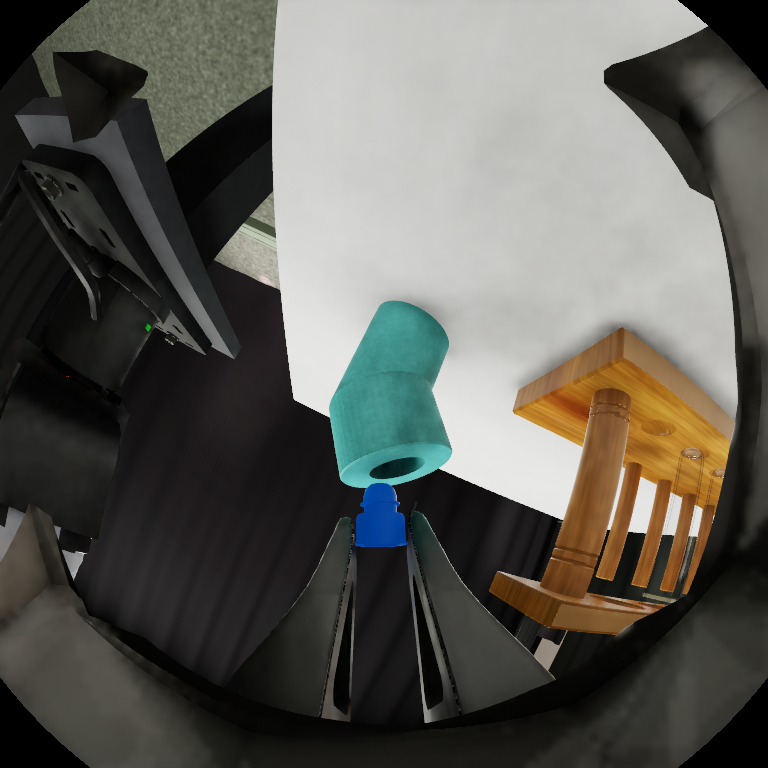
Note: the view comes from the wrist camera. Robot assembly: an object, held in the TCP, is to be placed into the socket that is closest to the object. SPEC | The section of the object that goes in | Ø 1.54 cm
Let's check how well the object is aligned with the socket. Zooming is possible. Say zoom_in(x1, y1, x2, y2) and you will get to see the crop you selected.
zoom_in(290, 410, 460, 580)
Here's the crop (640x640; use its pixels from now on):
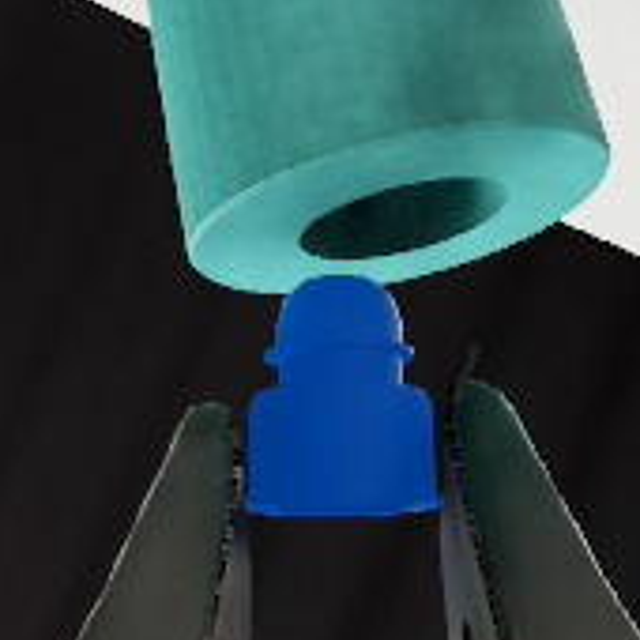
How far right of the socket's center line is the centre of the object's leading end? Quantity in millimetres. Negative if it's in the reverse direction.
-7.1
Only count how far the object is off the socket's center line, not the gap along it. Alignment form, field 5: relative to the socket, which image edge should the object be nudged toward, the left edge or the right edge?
Right edge
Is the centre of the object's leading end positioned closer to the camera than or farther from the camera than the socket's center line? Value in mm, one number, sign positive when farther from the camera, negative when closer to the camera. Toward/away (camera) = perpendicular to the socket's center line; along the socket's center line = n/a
-3.1
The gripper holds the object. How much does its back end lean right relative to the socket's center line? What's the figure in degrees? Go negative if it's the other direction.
-11
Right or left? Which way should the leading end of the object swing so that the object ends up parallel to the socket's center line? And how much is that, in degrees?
left, 11 degrees
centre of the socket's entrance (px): (404, 221)
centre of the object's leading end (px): (338, 283)
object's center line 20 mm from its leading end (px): (343, 509)
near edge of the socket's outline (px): (399, 186)
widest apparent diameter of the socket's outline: 216 px
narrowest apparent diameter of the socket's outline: 66 px
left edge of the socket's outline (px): (299, 246)
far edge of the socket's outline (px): (408, 252)
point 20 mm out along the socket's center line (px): (457, 430)
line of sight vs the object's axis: 76 degrees
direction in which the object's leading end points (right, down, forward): [-0.02, -0.85, 0.53]
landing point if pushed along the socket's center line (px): (325, 229)
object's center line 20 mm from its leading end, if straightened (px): (389, 503)
